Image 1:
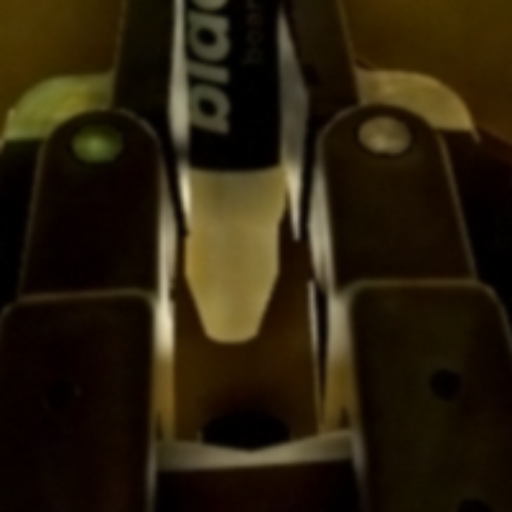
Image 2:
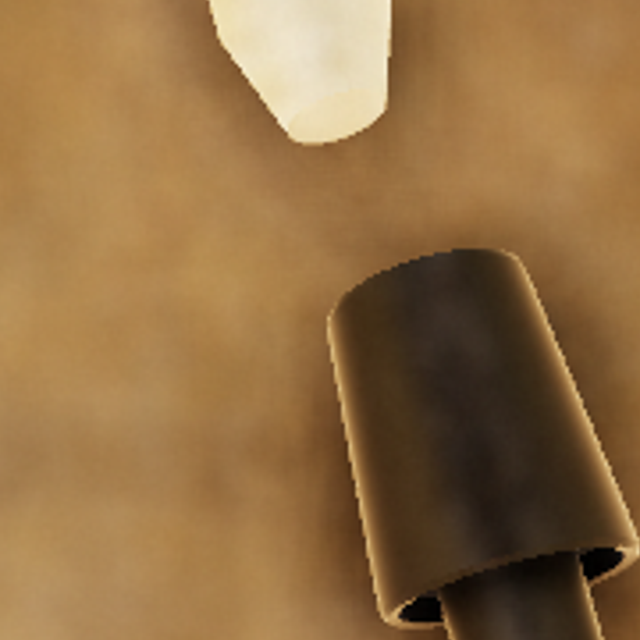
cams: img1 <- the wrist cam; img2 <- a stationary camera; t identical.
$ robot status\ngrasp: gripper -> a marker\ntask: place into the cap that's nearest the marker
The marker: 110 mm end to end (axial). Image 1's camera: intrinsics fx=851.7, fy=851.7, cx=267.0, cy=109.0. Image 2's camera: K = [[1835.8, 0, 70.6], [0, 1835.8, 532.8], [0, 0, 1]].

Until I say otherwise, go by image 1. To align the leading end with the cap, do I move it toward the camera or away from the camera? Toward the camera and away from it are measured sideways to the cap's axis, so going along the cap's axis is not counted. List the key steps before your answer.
Image 1: leading end at [231, 331], cap at [245, 435]
Image 2: leading end at [336, 117], cap at [424, 297]
Let g be the gap along the axis, d the offset away from image 1's camera, and s the offset to the right in image 1
s ≈ -2.4 mm
In image 1 it looks 15.8 mm out along the axis: 0.86 g + 0.52 d = 15.8
In image 2 it looks 15.8 mm out along the axis: 0.94 g - 0.34 d - 0.04 s = 15.8
Solving: g = 17.3 mm, d = 1.7 mm
Answer: Toward
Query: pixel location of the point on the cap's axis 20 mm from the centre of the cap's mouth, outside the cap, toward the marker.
[246, 320]
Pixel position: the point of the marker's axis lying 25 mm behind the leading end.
[231, 180]
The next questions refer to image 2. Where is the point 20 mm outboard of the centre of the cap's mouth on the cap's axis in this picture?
[356, 69]
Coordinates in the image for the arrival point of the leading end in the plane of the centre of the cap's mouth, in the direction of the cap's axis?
[393, 313]
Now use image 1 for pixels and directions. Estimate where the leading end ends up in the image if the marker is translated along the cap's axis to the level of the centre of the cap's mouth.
[231, 430]
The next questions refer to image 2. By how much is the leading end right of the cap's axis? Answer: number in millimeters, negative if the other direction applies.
-2.6
